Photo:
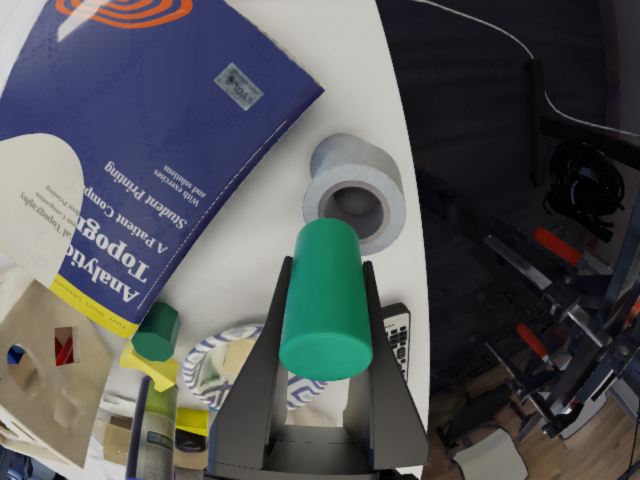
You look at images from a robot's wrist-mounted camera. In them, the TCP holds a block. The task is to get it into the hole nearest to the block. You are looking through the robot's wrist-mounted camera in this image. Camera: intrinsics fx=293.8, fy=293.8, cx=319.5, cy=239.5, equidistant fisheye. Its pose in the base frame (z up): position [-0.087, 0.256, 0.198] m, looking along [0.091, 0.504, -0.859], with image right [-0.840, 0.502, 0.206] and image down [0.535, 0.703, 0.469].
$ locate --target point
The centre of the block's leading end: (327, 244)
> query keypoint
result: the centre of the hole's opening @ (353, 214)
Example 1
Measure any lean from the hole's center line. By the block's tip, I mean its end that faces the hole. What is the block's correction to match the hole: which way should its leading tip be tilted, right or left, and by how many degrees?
Right, 9.4 degrees
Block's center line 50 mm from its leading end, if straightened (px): (302, 328)
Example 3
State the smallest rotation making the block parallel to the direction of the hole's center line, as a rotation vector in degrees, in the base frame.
[6, 7, -1]
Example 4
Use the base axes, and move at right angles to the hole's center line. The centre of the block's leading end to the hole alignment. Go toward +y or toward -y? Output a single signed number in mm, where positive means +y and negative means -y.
0.8
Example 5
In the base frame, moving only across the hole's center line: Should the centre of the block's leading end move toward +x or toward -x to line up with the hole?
-x
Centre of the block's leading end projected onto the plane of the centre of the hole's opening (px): (334, 220)
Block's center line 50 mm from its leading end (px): (326, 332)
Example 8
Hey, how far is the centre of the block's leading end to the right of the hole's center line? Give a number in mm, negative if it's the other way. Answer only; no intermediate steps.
-8.9
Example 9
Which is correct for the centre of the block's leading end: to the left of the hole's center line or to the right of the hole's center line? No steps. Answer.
Left
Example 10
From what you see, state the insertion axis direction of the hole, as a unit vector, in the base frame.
[-0.37, 0.12, -0.92]
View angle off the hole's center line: 28.6°
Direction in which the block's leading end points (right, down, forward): [0.02, -0.57, 0.82]
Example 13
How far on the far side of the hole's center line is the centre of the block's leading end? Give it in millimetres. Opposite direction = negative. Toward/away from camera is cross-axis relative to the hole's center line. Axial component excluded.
6.1
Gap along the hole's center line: 22.2 mm
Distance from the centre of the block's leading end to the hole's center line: 10.8 mm
